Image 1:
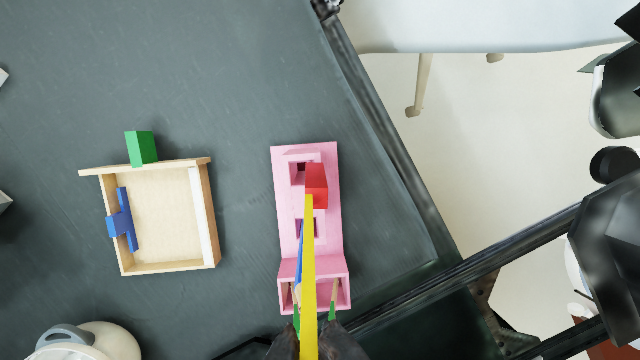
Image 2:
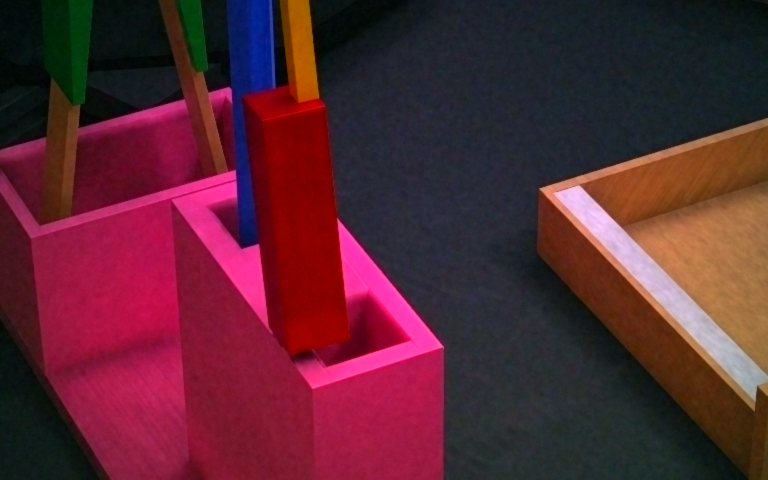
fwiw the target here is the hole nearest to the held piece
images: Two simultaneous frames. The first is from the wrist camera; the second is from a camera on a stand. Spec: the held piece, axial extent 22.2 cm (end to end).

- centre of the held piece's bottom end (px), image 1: (314, 170)
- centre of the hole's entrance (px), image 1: (302, 173)
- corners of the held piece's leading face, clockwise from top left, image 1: (305, 162), (323, 162), (322, 179), (305, 178)
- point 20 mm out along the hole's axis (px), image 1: (301, 177)
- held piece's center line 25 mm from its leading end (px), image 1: (315, 180)
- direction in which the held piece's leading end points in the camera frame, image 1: [-0.04, -0.33, 0.94]
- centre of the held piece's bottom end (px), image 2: (309, 333)
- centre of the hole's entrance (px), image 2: (346, 326)
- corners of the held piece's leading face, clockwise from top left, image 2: (268, 327), (328, 312), (350, 340), (289, 356)
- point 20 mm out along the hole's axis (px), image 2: (345, 258)
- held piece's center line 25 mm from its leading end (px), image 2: (298, 239)
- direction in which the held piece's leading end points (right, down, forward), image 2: [0.08, 0.88, 0.47]
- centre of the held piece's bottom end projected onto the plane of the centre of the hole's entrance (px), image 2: (309, 344)
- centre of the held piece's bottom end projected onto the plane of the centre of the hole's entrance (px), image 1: (314, 170)

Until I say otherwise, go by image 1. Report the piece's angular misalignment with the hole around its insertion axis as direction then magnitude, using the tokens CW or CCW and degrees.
CW 5

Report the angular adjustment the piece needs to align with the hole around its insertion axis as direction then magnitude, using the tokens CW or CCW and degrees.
CCW 5

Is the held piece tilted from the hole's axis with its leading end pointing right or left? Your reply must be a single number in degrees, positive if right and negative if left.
-1

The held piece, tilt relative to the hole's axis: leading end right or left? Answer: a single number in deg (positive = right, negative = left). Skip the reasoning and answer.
-1

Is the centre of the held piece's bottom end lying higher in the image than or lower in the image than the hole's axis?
higher

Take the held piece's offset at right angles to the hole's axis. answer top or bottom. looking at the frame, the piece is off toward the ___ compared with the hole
top

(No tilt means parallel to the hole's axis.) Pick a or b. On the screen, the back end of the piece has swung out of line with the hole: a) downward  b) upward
a

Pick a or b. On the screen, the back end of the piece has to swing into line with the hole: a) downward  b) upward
b

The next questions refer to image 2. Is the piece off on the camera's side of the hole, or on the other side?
the camera's side

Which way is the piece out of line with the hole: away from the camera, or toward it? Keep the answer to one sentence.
It is out of line toward the camera.

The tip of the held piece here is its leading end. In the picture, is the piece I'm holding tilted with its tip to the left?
No

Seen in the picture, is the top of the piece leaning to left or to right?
left
